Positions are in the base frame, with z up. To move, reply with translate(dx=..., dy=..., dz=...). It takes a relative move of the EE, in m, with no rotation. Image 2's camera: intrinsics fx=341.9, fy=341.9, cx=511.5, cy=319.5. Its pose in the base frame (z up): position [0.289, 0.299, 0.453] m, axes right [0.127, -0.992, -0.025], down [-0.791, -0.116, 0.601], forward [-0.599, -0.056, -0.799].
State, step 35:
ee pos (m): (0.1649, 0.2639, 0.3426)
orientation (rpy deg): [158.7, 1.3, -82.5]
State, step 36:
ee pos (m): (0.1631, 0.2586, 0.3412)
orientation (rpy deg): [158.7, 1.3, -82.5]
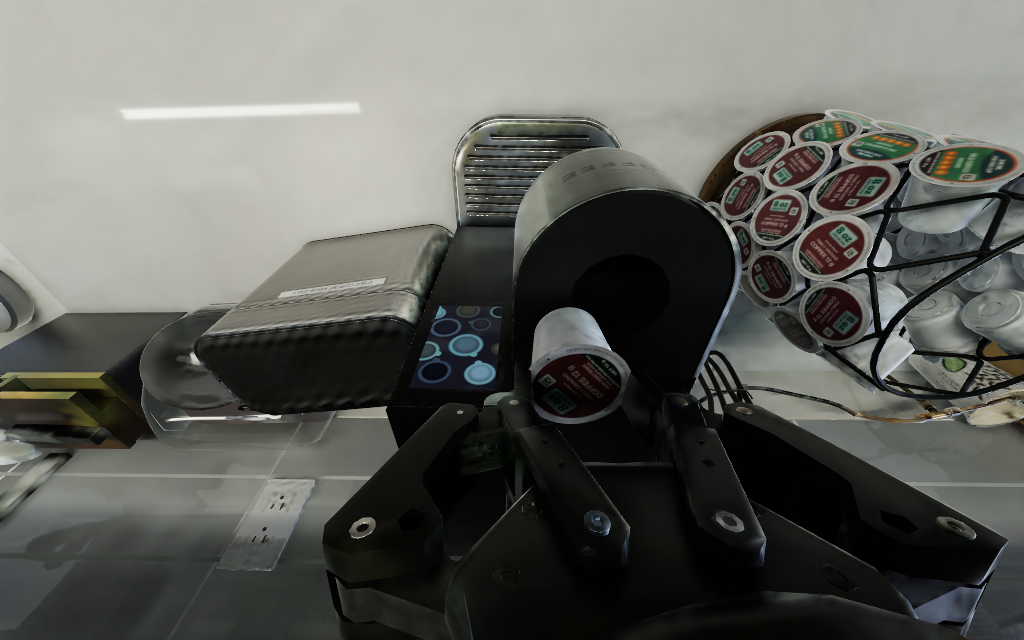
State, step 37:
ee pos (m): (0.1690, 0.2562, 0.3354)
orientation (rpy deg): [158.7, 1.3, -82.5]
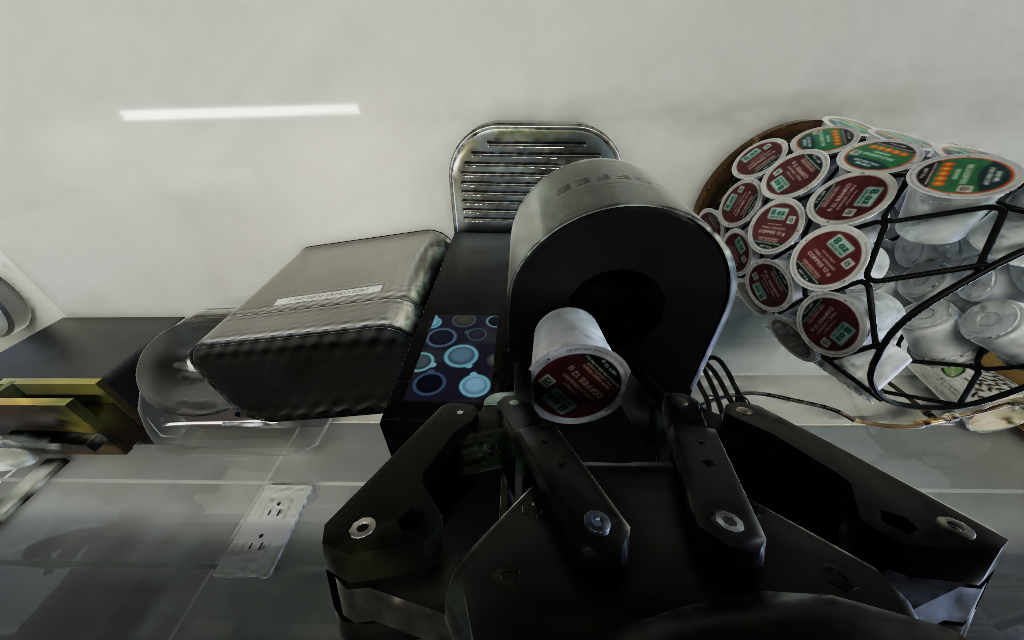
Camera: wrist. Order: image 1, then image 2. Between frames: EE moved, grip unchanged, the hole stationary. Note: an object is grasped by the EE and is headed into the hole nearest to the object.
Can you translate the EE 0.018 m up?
translate(dx=0.0000, dy=0.0000, dz=0.0180)

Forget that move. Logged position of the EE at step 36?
(0.1631, 0.2586, 0.3412)
